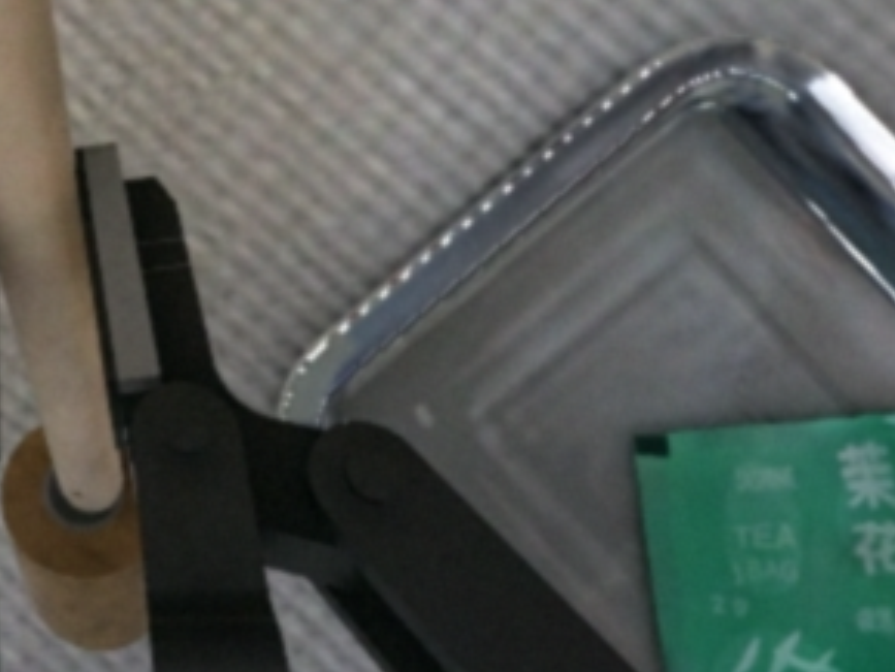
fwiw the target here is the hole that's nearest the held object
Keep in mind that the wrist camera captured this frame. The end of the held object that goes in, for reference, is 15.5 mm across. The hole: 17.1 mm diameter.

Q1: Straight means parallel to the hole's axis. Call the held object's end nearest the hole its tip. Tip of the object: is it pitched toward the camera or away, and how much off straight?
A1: Away, 9°

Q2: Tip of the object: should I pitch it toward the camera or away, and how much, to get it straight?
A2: Toward, 9°

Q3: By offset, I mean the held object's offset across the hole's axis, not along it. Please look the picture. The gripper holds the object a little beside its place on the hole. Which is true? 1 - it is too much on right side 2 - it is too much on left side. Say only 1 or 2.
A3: 1

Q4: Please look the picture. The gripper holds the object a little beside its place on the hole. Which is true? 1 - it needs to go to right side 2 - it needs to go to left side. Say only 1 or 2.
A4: 2

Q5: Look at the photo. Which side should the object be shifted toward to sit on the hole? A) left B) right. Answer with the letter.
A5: A
